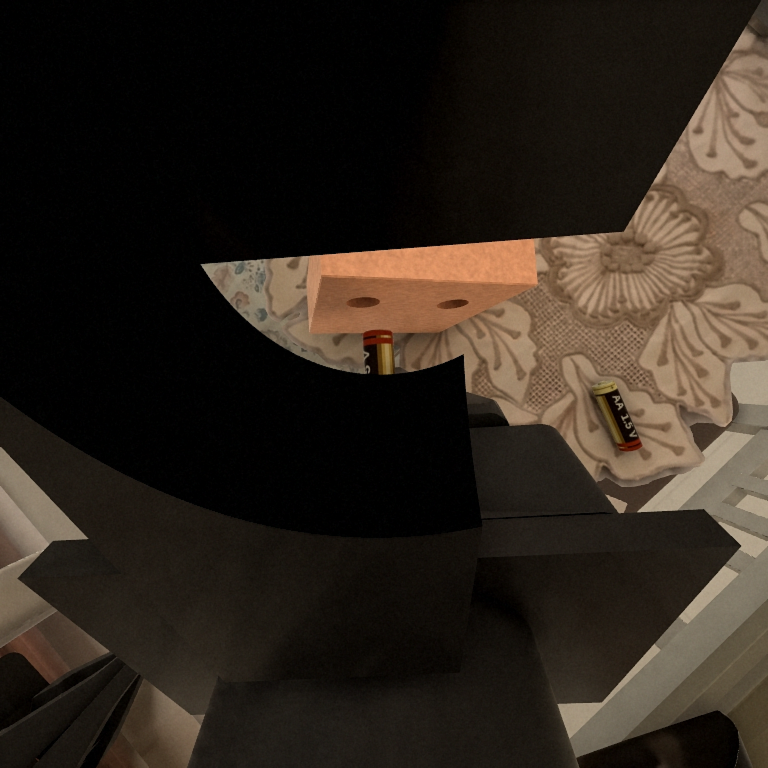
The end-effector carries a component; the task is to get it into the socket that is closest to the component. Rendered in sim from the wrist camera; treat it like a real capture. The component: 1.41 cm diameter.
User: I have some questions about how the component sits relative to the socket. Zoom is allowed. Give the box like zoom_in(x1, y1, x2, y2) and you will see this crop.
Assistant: zoom_in(300, 260, 440, 400)
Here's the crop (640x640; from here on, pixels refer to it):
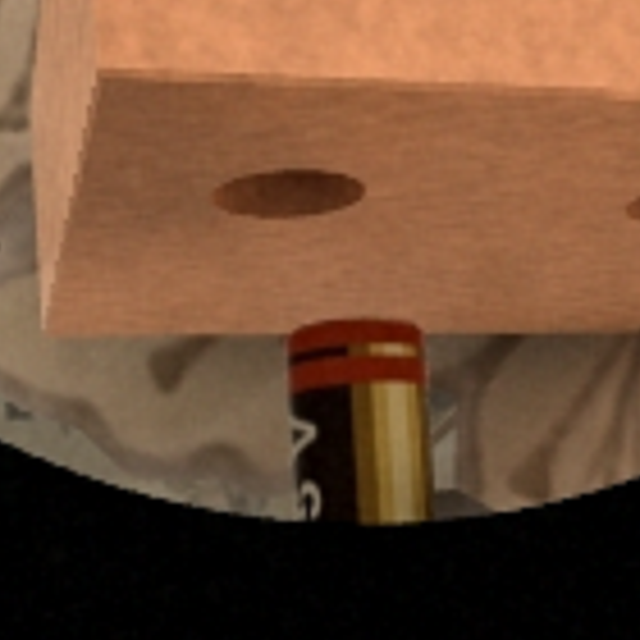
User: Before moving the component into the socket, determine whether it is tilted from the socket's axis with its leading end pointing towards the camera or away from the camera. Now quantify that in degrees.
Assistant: 1° towards
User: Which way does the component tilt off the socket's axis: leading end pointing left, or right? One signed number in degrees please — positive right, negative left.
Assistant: 0
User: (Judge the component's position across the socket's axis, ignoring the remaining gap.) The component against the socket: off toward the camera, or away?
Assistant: toward the camera
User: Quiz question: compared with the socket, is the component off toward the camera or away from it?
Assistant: Toward it
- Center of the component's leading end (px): (353, 328)
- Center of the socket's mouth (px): (288, 195)
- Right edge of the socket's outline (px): (366, 190)
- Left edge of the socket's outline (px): (209, 199)
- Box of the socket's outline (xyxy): [209, 170, 365, 217]
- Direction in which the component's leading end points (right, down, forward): [-0.07, -1.00, 0.02]
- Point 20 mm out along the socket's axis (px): (300, 388)
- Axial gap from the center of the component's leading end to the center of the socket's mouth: 14.8 mm
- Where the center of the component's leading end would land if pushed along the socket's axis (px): (344, 183)
